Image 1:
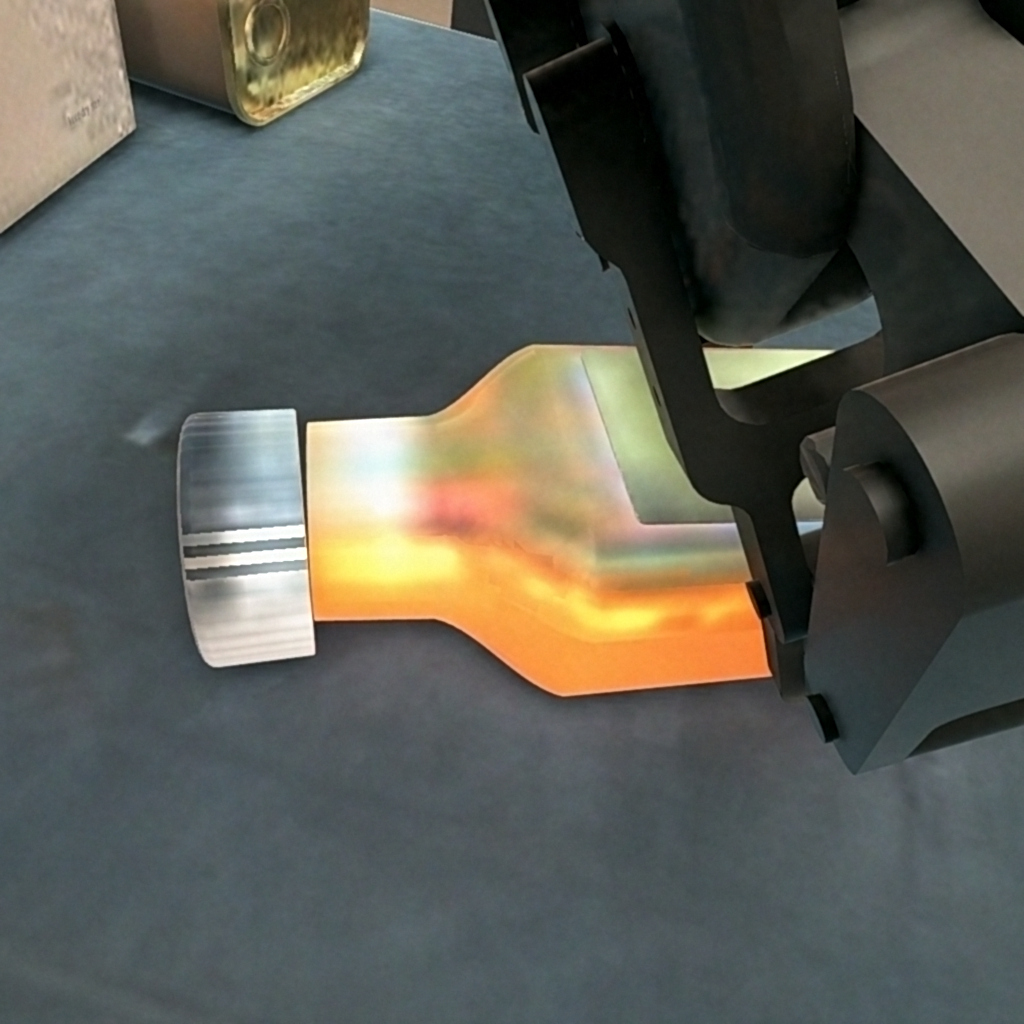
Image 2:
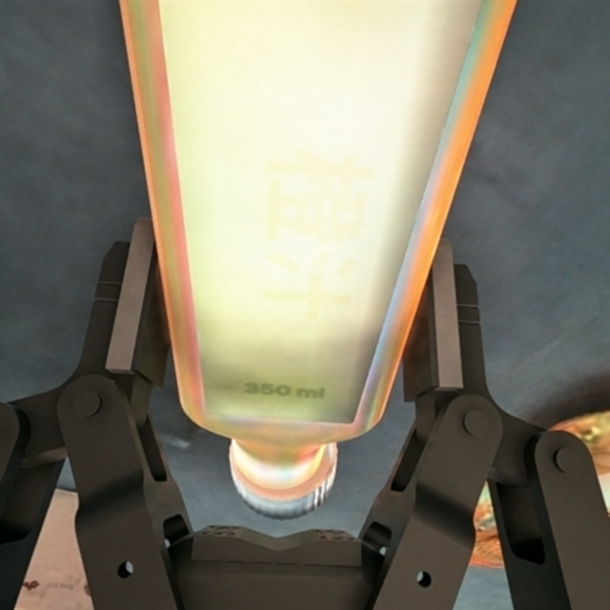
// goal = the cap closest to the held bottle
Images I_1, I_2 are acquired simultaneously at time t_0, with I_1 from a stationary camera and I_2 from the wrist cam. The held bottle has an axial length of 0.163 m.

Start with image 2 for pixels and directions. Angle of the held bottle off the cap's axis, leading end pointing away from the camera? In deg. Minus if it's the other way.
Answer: 0

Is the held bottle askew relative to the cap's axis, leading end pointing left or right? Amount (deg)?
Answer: left, 3 degrees

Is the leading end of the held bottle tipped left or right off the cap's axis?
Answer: left
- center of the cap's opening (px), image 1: [304, 531]
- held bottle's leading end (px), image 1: [311, 521]
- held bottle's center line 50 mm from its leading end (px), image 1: [593, 511]
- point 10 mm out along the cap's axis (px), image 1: [365, 526]
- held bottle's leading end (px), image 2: [278, 446]
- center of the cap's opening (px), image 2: [283, 448]
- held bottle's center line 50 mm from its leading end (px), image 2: [286, 356]
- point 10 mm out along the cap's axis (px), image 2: [283, 433]
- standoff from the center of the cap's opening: 1.2 mm
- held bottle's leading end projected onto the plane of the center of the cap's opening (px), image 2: [278, 448]
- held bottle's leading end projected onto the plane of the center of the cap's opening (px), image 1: [304, 522]

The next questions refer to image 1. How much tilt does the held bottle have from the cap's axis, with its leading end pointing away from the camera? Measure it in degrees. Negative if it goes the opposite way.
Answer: +2

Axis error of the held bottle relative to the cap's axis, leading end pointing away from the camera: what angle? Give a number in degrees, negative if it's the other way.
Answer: +2
